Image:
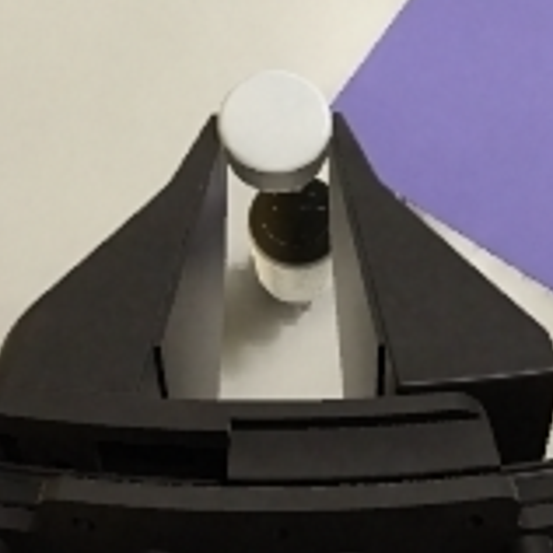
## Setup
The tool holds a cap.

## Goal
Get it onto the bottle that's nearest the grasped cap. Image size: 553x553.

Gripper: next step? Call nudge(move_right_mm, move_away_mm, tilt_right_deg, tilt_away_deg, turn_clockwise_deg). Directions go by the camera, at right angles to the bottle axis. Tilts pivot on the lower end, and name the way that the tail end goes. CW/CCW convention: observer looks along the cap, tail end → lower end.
nudge(3.7, -6.1, 0, 0, 0)
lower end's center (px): (276, 143)
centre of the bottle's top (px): (296, 208)
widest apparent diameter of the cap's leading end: 106 px
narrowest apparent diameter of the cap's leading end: 98 px
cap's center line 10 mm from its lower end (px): (275, 126)
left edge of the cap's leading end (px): (223, 145)
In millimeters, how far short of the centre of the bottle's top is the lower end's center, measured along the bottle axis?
Unclear at this size: probably 13 to 34 mm. A closer look would help.
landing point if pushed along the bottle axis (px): (279, 184)
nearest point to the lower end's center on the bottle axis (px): (296, 171)
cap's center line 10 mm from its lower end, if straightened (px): (275, 125)
